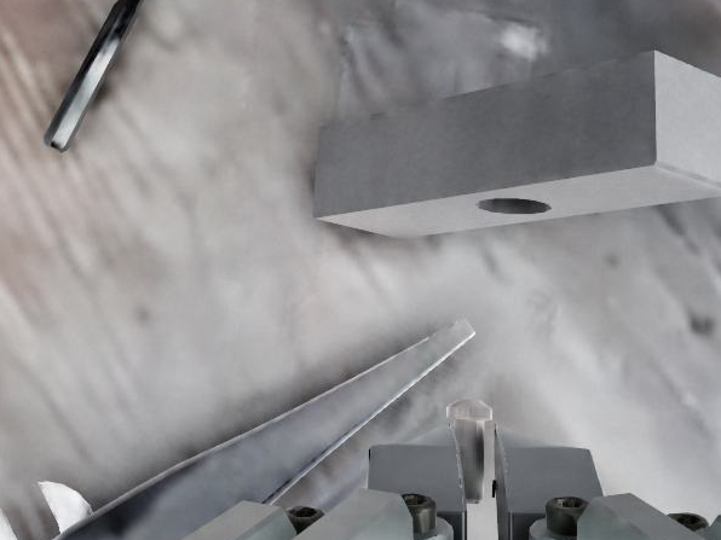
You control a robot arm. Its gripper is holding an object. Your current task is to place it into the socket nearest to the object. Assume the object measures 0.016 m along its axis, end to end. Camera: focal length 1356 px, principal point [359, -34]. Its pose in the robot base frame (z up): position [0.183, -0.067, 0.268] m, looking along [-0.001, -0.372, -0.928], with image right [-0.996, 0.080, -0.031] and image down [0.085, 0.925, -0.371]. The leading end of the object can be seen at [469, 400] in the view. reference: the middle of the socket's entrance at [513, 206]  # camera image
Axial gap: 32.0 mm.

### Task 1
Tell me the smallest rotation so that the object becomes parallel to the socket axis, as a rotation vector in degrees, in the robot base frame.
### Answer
[1, 0, -1]
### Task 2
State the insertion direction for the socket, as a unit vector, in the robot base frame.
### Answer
[-0.14, -0.99, 0.00]
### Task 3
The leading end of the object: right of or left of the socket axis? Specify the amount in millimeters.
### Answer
Left, 7 mm
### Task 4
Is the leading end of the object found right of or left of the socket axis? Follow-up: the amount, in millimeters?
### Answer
Left, 7 mm
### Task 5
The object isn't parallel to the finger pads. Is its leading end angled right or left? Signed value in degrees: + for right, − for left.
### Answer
1.2
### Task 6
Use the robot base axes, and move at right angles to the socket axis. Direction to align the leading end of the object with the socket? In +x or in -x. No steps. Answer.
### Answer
-x
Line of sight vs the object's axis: 86.8°
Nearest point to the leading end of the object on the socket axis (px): [509, 401]
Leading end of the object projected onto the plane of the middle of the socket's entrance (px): [475, 207]
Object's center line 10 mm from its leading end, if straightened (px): [467, 464]
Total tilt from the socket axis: 1.7°
